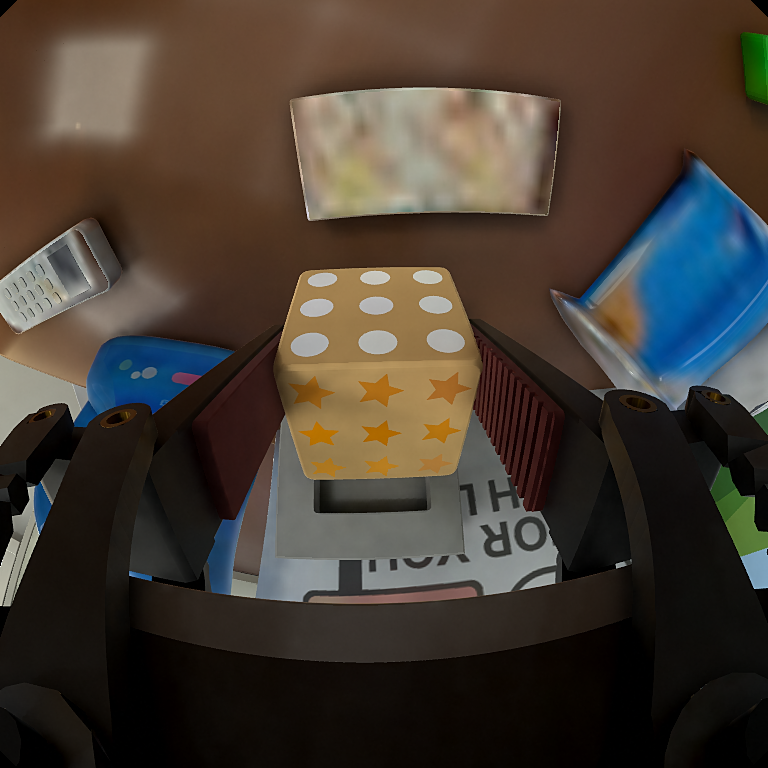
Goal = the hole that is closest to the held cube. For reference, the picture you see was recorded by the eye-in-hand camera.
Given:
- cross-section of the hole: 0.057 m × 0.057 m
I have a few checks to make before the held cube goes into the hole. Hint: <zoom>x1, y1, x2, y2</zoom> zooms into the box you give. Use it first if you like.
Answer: <zoom>280, 250, 580, 550</zoom>
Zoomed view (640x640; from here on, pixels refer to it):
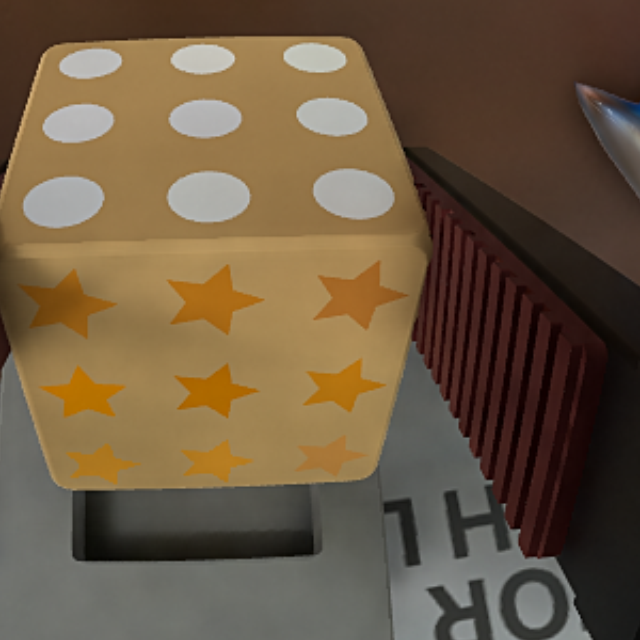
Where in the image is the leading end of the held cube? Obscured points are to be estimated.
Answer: [210, 366]
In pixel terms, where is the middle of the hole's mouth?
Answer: [193, 439]
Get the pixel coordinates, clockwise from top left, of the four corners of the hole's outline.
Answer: [77, 331], [306, 324], [323, 554], [71, 561]
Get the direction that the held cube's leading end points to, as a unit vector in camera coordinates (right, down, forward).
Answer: [0.00, 0.71, 0.70]
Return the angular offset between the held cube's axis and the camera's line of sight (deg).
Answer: 40°
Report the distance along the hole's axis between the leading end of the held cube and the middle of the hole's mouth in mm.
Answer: 35.1 mm
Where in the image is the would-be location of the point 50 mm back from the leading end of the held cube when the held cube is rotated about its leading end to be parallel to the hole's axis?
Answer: [204, 237]
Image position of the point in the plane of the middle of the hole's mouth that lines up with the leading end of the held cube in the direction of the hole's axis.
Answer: [212, 418]
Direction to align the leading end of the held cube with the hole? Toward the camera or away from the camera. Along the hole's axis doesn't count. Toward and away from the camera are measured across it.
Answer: toward
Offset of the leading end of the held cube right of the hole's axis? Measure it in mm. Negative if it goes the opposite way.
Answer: 4.8
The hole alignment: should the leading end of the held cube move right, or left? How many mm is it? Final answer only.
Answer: left, 4.8 mm
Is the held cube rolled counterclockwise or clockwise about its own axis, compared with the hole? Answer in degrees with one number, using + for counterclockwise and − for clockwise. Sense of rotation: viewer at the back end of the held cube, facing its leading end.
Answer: 0
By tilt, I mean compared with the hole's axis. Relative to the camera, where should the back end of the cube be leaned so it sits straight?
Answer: Toward the camera
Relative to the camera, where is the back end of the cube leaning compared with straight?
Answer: Away from the camera
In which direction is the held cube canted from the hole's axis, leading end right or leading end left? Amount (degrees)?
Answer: left, 2°
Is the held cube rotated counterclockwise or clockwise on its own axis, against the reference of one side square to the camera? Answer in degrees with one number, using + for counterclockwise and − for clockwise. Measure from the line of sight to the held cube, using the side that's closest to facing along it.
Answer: 1
